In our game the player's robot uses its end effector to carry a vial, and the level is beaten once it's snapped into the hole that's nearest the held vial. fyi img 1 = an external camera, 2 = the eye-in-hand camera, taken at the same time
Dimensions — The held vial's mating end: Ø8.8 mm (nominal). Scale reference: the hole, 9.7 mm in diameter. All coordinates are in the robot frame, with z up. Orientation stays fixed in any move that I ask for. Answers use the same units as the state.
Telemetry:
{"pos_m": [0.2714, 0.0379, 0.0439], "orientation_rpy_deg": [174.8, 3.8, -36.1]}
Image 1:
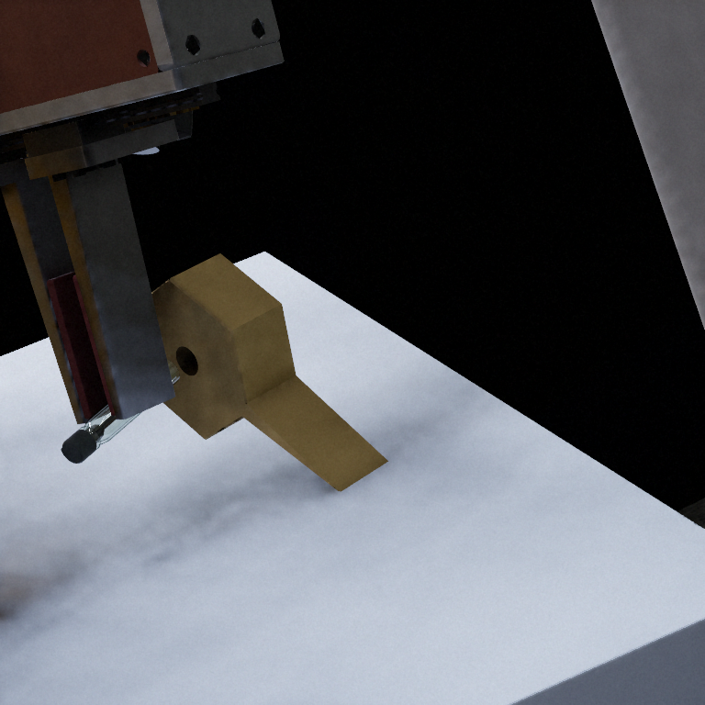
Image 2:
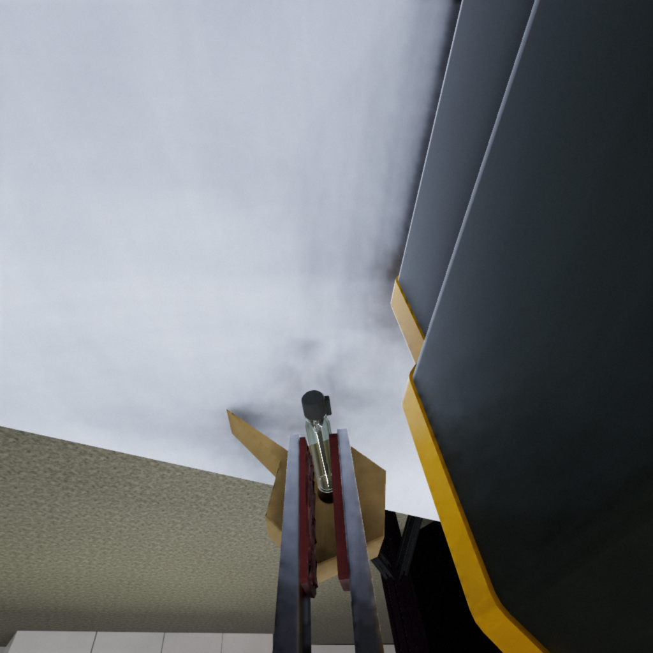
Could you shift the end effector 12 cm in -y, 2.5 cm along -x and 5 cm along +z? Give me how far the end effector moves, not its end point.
[-0.0250, -0.1200, 0.0500]
